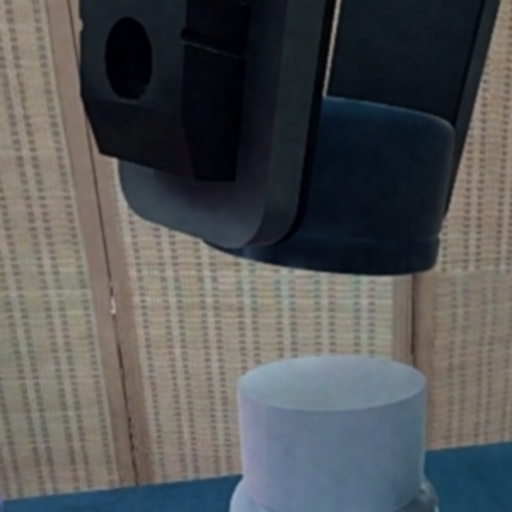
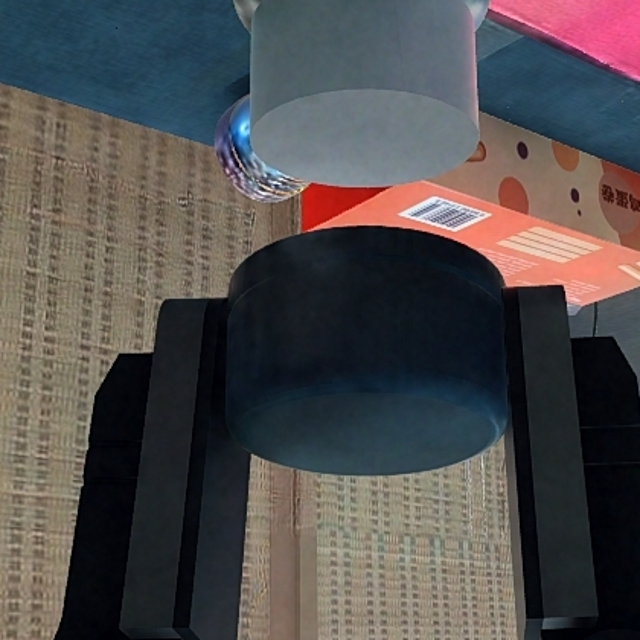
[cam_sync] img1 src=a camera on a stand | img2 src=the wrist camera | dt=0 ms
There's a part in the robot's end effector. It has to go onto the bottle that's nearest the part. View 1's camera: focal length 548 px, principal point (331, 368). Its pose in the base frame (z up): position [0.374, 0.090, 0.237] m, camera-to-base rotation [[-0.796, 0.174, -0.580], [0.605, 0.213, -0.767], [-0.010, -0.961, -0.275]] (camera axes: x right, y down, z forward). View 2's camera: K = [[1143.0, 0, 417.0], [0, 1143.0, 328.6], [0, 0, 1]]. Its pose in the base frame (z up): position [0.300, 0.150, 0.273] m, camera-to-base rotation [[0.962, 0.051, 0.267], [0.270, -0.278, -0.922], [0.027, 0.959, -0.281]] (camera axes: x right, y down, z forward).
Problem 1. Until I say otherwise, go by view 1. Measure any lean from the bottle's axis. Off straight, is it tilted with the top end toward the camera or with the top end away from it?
Top toward

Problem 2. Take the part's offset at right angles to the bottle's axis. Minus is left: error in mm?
-1.4 mm

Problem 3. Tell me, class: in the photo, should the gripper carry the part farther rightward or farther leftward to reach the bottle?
It should carry it farther rightward.

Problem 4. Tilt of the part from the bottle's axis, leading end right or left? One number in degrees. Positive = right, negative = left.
-7.1

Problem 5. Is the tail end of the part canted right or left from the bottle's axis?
right

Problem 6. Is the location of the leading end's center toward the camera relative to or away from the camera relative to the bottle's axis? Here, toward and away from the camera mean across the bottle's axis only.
away

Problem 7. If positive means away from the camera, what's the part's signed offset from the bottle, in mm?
+1.1 mm

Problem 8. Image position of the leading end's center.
(319, 250)

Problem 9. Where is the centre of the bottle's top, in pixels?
(331, 377)

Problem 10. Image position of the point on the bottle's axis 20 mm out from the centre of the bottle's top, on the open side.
(329, 234)

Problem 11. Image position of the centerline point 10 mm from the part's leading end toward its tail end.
(327, 173)

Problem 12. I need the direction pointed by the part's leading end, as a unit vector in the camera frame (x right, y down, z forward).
[-0.12, 0.93, 0.35]

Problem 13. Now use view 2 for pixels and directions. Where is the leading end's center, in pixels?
(368, 292)

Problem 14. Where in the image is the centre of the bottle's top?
(365, 144)

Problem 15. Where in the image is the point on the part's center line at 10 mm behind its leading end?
(367, 372)

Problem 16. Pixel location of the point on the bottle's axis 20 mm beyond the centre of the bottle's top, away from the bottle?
(367, 306)

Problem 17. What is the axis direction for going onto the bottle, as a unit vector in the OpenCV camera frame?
[-0.03, -0.96, 0.28]

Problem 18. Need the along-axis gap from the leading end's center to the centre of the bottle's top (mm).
17.8

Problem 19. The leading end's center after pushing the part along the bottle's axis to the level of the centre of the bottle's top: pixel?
(365, 150)

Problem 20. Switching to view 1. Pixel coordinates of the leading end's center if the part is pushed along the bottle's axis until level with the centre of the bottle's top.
(321, 375)
